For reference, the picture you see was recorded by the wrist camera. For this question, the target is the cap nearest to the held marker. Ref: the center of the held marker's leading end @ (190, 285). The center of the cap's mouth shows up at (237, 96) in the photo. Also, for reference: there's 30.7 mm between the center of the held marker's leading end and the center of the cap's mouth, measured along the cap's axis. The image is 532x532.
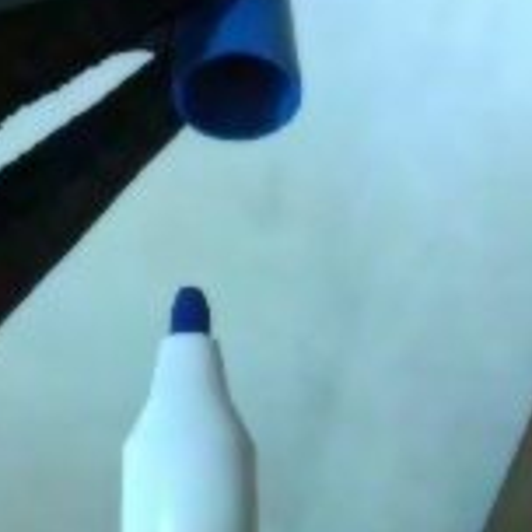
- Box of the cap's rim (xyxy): [180, 53, 294, 136]
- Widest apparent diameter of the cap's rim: 114 px
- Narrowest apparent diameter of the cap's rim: 83 px
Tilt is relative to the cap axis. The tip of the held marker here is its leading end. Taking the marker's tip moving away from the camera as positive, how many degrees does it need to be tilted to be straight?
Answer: 14°
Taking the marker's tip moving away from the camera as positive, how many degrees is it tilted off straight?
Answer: -14°
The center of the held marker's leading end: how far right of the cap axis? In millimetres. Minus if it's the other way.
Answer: -5.3
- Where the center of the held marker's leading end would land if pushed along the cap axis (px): (192, 98)
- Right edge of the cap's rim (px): (294, 97)
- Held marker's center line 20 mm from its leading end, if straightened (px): (188, 453)
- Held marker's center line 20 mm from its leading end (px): (189, 474)
